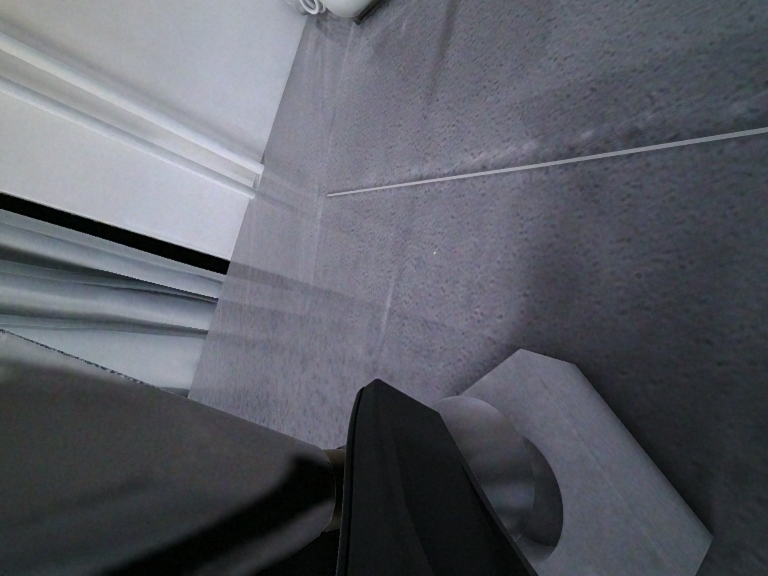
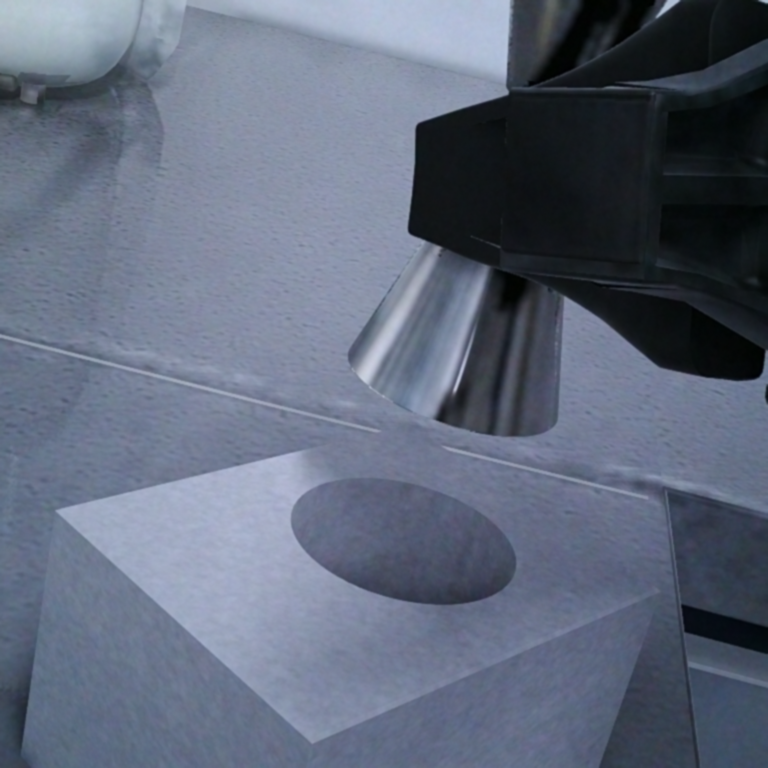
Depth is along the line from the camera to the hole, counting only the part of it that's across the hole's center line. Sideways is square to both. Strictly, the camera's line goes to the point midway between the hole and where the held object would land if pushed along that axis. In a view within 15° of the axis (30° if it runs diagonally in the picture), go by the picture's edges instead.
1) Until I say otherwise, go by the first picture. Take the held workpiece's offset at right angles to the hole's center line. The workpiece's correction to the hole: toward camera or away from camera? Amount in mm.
Away from camera, 8.1 mm.
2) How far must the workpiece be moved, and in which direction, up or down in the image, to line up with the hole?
7.6 mm down
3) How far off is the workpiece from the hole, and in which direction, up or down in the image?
7.6 mm up
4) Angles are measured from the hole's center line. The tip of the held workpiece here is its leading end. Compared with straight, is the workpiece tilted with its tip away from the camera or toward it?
It's tilted with its tip away from the camera.
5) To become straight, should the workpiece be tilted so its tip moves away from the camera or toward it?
It should be tilted so its tip moves toward the camera.
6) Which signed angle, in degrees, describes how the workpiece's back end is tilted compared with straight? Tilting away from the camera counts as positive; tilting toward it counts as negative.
-5°
